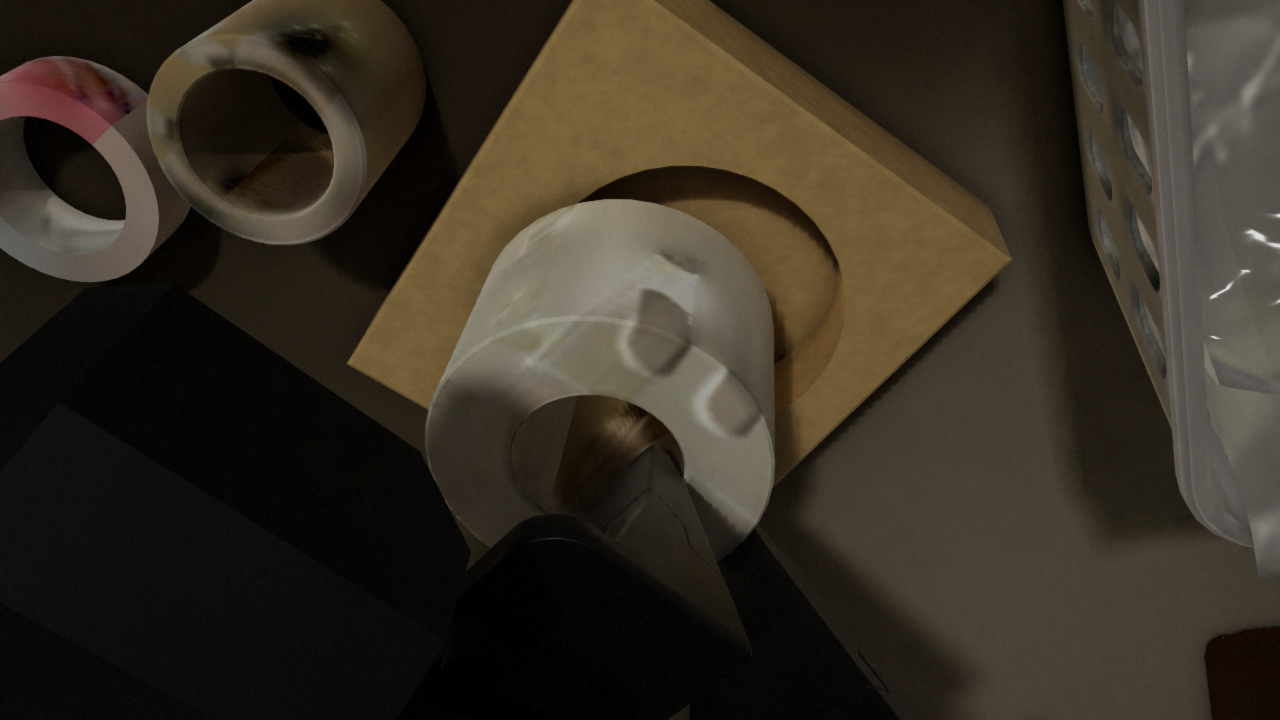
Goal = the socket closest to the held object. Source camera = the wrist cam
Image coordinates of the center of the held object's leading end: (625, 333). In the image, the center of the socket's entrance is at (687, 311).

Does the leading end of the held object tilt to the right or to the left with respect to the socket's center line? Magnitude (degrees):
Right, 1°
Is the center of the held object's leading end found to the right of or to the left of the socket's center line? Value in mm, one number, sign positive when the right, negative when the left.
-11.9
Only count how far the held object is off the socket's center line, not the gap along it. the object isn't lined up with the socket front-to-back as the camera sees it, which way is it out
back, away from the camera
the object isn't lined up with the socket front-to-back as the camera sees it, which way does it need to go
forward, toward the camera
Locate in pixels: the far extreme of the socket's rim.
(666, 431)
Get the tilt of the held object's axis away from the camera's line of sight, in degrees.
34°
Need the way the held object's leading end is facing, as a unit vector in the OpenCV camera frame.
[0.10, -0.56, 0.82]
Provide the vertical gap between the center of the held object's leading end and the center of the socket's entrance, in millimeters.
7.1 mm
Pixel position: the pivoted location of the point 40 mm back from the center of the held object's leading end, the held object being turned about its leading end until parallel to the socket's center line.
(600, 458)
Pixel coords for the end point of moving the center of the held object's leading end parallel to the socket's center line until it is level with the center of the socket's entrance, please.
(629, 315)
